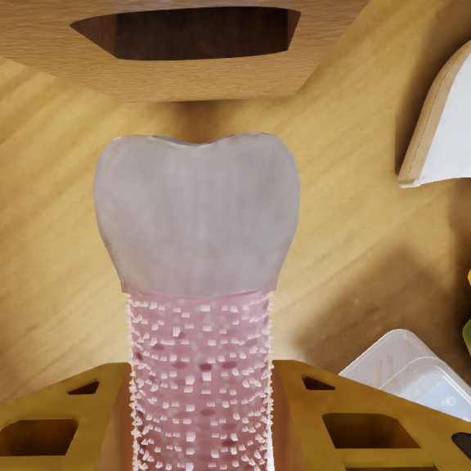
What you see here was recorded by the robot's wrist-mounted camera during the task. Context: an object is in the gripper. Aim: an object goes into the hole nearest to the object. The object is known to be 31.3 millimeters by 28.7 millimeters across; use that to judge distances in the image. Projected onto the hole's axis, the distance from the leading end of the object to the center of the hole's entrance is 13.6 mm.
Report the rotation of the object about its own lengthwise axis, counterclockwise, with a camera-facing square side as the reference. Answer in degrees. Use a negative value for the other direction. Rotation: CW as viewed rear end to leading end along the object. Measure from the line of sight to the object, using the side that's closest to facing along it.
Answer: 1
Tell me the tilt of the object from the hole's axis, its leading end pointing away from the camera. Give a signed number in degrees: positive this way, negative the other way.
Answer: -1
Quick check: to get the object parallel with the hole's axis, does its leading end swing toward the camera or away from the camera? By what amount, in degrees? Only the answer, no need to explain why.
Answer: away, 1 degree
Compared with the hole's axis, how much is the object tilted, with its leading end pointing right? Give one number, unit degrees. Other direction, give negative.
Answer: 0
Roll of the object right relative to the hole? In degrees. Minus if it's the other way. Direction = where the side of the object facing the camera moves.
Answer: 5
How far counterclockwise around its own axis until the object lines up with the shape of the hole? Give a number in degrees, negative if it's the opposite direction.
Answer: 5
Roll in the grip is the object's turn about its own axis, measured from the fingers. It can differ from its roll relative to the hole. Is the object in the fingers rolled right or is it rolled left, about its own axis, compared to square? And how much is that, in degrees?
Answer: left, 1 degree
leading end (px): (196, 133)
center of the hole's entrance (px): (192, 39)
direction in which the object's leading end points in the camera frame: [-0.02, -0.98, -0.20]
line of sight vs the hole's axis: 78 degrees
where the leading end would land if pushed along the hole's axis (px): (194, 42)
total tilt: 1 degree
